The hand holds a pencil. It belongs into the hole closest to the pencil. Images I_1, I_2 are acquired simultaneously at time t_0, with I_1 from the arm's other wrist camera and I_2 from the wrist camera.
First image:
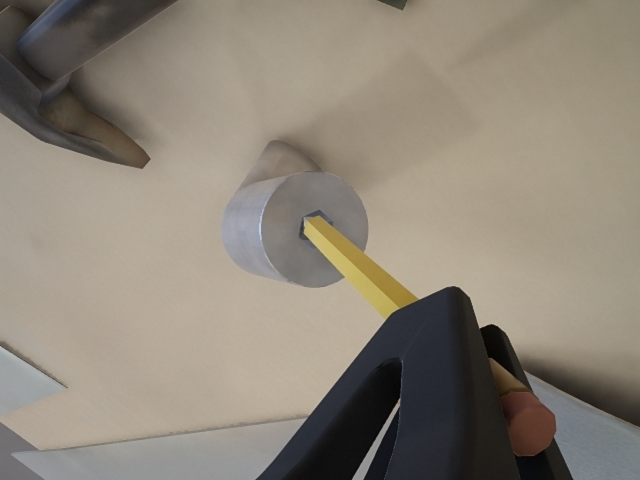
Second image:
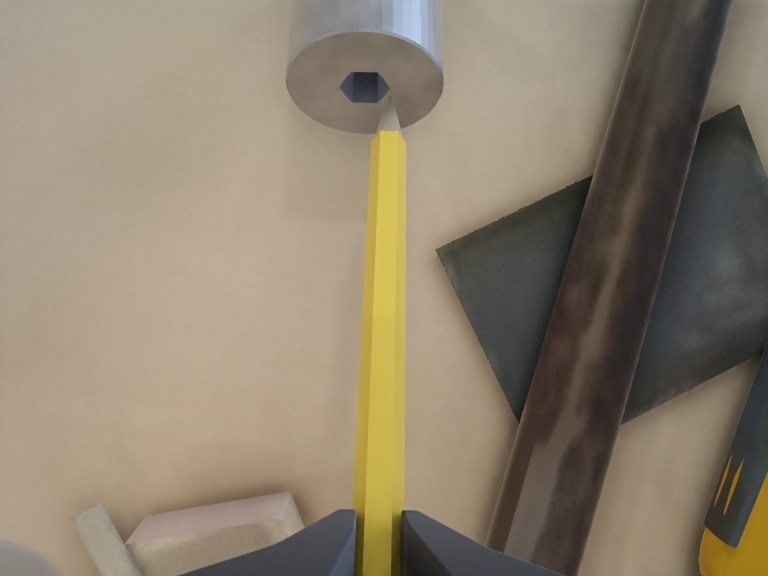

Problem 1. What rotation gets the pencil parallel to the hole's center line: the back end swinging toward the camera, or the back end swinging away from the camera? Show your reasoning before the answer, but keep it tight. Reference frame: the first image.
Leading end at x=305, y=217
50 mm back along its center line: x=346, y=257
If it were straight, that would be at x=377, y=215
The difference has a component of 28.0 px toward the camera
At about 3.77 px/mm, that's 28.0 / 3.77 = 7.4 mm
Its back end leans asin(7.4 / 50) = 9° that way, so its leading end points away from the camera
Answer: Away
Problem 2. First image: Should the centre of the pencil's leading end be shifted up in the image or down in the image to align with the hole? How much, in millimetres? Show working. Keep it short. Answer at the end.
Leading end at x=305, y=217, hole at x=316, y=229
Gap along the axis ≈ 2.8 mm
Pushed straight in, it lands at x=301, y=218
Its miss has a component of 11.4 px up in the image
Scale that way ≈ 3.15 px/mm
Offset = 11.4 / 3.15 = 3.6 mm
Answer: Down, 3.6 mm
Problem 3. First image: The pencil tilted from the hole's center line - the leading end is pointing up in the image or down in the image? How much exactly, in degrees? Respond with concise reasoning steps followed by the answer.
Leading end at x=305, y=217
50 mm back along its center line: x=346, y=257
If it were straight, that would be at x=377, y=215
The difference has a component of 41.6 px down in the image
At about 4.16 px/mm, that's 41.6 / 4.16 = 10.0 mm
Its back end leans asin(10.0 / 50) = 12° that way, so its leading end points up in the image
Answer: Up, 12°
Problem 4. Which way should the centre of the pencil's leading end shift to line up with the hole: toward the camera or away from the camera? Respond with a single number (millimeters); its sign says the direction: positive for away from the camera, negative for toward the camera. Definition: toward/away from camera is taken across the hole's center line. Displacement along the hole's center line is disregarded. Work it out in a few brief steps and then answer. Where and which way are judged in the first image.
The first image: leading end at x=305, y=217, hole at x=316, y=229
The second image: leading end at x=390, y=97, hole at x=364, y=87
Let g be the gap along the axis, d the offset away from the first image's camera, and s the offset downward in the first image
s ≈ -3.6 mm
In the first image it looks -3.6 mm out along the axis: 0.36 g + 0.93 d + 0.02 s = -3.6
In the second image it looks 1.9 mm out along the axis: 0.78 g + 0.42 d - 0.47 s = 1.9
Solving: g = 2.9 mm, d = -4.9 mm
Answer: +4.9
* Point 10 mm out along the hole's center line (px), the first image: x=328, y=229
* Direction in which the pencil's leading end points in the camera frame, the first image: [-0.22, -0.22, 0.95]
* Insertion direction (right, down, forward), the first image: [-0.37, -0.02, 0.93]
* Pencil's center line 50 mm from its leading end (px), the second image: x=385, y=260
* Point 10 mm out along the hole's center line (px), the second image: x=363, y=122
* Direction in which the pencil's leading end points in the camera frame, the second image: [0.02, -0.79, 0.61]
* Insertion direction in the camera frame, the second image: [0.01, -0.92, 0.39]
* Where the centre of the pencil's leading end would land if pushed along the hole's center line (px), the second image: x=390, y=87
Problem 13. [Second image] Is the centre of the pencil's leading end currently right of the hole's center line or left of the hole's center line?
Right
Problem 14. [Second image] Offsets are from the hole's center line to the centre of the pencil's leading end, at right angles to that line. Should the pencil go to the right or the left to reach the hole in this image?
The left
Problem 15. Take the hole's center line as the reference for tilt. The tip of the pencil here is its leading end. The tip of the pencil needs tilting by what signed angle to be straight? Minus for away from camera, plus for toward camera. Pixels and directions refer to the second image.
+14°
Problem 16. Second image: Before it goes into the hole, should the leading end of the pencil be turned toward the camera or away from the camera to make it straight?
toward
